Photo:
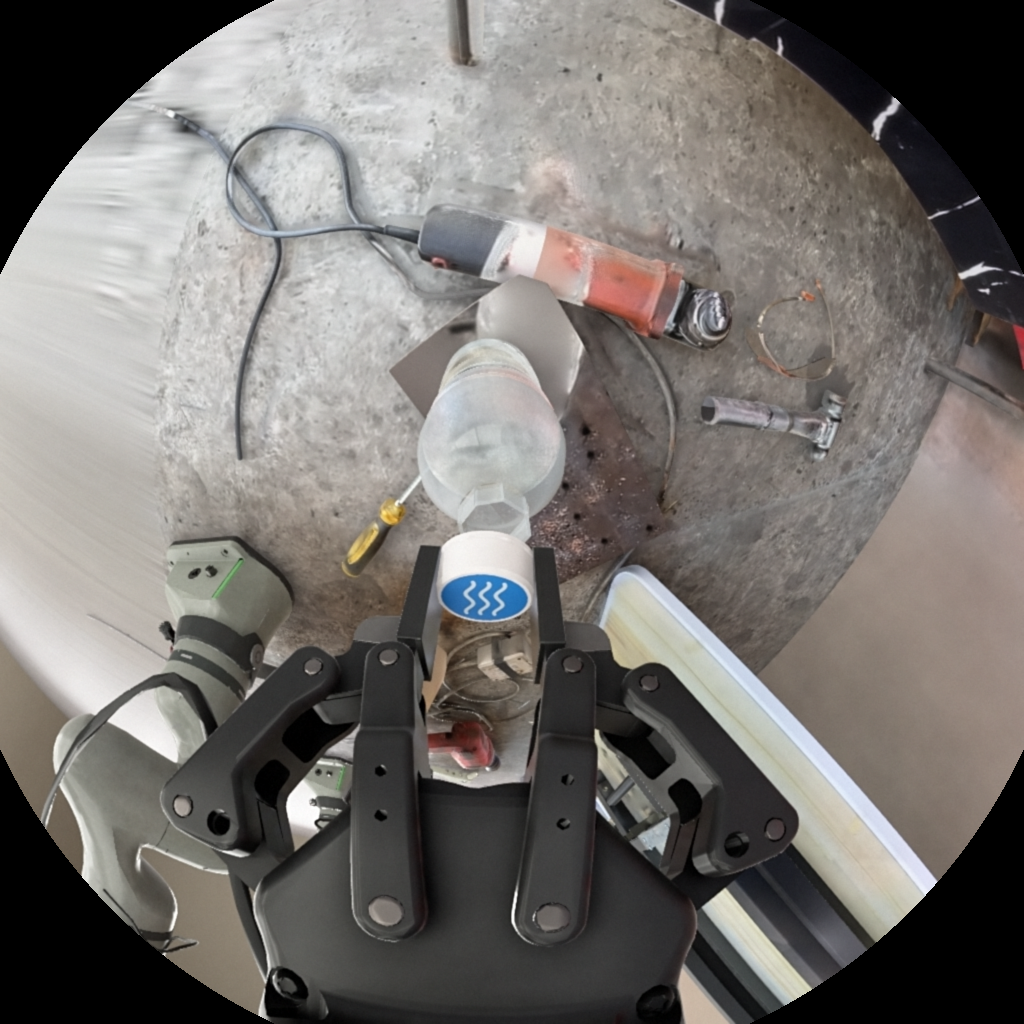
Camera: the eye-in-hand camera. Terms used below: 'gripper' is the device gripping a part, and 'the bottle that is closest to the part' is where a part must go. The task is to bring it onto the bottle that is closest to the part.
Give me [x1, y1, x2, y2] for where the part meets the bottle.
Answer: [380, 480, 560, 660]
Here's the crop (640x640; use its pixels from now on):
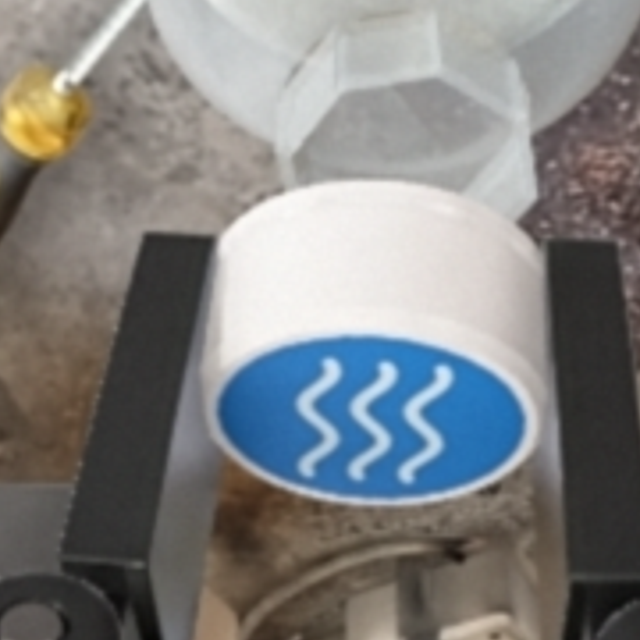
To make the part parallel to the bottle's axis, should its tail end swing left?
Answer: No
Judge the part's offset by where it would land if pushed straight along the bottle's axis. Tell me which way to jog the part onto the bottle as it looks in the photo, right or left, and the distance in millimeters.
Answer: Right, 3.2 millimeters
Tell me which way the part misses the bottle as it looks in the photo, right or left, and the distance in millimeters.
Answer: Left, 3.2 millimeters
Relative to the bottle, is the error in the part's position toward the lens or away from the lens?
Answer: Away from the lens
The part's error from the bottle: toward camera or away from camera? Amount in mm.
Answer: Away from camera, 4.1 mm.
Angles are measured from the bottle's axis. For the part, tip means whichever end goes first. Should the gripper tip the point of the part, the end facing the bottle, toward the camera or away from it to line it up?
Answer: Away from it
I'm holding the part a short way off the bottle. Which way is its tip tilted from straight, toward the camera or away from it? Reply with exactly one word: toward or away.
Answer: toward
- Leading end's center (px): x=380, y=296
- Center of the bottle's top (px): x=408, y=175
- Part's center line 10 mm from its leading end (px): x=374, y=386
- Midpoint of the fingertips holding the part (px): x=379, y=321
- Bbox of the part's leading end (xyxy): [209, 180, 552, 391]
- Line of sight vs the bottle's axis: 36°
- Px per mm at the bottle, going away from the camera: 8.3
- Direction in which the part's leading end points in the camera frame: [0.01, -0.70, 0.71]
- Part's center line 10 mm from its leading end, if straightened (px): x=382, y=372
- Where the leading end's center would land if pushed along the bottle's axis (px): x=377, y=210
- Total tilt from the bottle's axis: 12°
